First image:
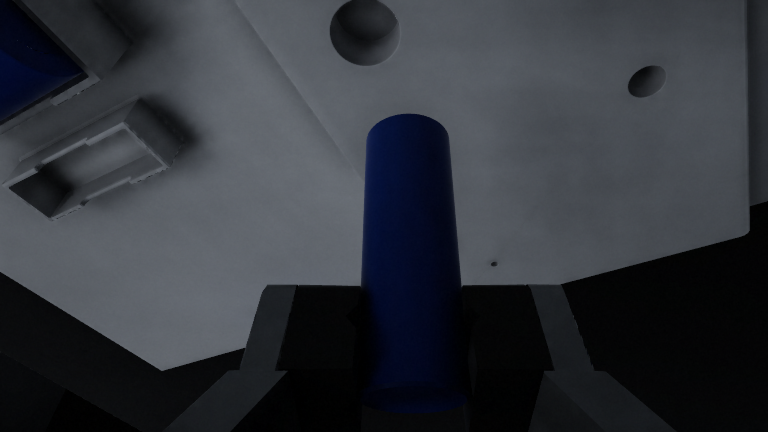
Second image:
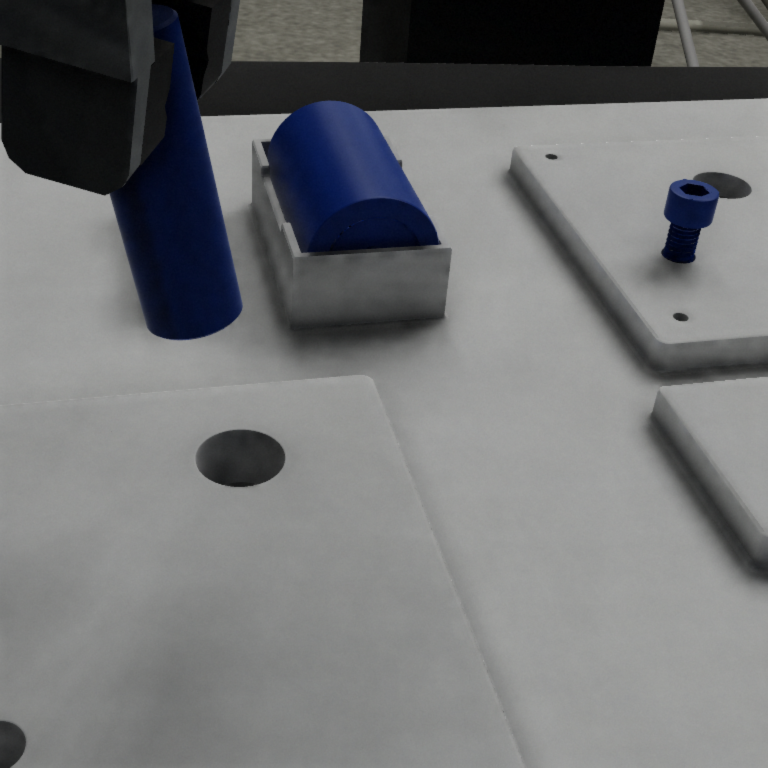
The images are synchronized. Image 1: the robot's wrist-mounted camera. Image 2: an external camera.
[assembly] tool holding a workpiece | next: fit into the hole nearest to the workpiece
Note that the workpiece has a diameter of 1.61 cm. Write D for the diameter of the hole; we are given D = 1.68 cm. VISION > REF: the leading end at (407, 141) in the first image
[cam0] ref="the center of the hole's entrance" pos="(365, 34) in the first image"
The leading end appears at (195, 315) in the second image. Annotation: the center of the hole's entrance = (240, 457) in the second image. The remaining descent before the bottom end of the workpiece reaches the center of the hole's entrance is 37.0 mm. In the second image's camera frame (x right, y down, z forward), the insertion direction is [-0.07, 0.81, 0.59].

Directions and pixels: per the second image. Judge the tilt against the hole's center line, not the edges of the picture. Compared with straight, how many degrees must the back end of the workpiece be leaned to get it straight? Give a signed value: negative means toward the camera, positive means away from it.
-3.5°

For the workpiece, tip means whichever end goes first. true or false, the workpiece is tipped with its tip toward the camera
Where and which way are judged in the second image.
true

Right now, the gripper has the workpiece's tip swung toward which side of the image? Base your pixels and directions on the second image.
Right

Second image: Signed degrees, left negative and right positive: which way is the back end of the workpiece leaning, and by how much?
-10.8°

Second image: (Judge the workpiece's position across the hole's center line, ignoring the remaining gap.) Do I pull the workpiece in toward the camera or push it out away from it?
Push it out away from the camera, 8 mm.

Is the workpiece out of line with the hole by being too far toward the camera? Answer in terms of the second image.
Yes
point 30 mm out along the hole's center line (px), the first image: (358, 102)
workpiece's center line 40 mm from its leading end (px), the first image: (412, 339)
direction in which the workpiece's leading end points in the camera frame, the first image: [0.01, -0.83, 0.56]
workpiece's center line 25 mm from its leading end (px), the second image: (160, 176)
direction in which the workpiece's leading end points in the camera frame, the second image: [0.13, 0.82, 0.55]
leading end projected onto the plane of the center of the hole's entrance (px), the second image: (200, 485)
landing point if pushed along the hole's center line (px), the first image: (405, 51)

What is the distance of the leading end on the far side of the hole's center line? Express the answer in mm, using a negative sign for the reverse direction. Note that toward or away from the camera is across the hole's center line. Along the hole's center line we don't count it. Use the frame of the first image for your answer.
4

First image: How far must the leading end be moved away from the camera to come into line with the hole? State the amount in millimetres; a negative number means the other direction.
-4
